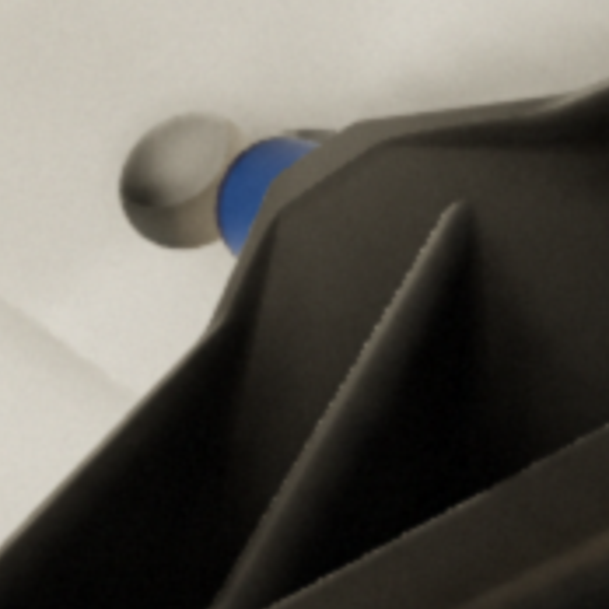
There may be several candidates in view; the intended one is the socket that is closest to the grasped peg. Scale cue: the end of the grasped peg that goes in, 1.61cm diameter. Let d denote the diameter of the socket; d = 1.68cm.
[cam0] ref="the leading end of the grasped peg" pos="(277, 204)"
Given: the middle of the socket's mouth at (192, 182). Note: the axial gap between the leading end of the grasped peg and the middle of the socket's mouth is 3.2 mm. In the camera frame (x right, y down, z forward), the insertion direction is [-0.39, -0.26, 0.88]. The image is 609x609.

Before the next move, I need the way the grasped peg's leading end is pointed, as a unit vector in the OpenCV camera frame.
[-0.47, -0.02, 0.88]

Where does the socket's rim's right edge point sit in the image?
(261, 172)

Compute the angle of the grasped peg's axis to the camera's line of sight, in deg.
25

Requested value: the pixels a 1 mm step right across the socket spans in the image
8.4

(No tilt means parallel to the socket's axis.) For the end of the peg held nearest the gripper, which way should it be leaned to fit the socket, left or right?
left

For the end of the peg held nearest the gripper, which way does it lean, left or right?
right

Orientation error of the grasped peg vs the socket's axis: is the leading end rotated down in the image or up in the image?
Down

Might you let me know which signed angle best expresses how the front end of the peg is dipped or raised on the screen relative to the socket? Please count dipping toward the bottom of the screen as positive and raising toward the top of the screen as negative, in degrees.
+13°

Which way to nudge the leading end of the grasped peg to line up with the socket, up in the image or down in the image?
Up

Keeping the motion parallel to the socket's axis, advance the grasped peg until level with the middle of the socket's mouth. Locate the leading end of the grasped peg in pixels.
(268, 194)
